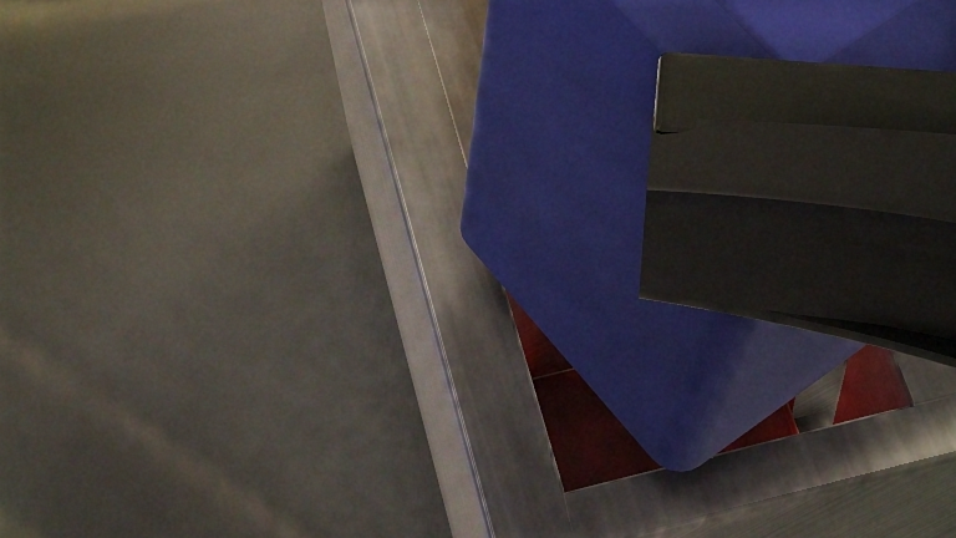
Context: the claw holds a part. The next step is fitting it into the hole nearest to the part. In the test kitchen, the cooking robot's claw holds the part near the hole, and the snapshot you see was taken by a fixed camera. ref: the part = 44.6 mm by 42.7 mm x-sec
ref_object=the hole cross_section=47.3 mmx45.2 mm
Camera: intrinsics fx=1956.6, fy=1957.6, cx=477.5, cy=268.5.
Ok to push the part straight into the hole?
No. Swing the part's tail end 7 degrees to the left, pivoting on its leading end. Roll it 24 degrees clockwise, as seen from its tail end. Then guide it straight in.
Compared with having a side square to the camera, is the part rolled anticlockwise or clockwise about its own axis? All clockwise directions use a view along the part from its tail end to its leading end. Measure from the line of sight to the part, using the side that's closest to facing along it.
clockwise
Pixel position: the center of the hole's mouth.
[683, 288]
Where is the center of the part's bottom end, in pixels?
[686, 262]
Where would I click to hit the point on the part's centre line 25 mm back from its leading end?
[721, 156]
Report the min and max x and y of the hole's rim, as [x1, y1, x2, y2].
[472, 104, 912, 492]
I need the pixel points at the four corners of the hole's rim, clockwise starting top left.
[472, 180], [792, 104], [912, 405], [562, 492]
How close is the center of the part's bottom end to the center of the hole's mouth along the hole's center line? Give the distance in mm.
7.2 mm
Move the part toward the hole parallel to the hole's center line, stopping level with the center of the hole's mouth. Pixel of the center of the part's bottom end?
[684, 290]
